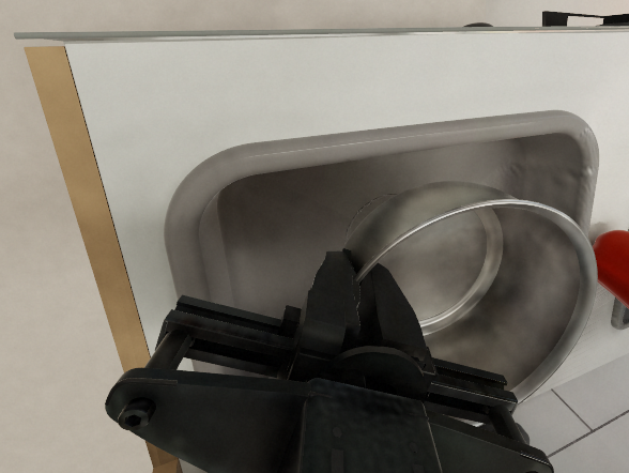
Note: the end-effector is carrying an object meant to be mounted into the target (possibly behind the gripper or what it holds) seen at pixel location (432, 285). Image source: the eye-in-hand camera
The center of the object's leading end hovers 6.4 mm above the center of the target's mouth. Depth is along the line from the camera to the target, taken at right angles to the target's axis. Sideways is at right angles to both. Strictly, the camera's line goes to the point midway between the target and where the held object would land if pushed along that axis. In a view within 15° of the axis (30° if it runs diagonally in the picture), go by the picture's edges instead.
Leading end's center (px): (422, 261)
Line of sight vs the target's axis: 46°
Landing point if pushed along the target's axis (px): (417, 255)
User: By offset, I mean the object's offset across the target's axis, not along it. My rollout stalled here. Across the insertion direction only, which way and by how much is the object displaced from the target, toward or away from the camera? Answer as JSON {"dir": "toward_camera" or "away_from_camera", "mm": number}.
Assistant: {"dir": "toward_camera", "mm": 23.3}
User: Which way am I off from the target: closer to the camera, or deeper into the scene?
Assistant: Closer to the camera.
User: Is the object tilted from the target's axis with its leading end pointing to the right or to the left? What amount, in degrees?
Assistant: Right, 5°
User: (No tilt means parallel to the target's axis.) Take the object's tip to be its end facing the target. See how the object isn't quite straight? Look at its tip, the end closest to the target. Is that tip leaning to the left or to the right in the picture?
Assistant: Right
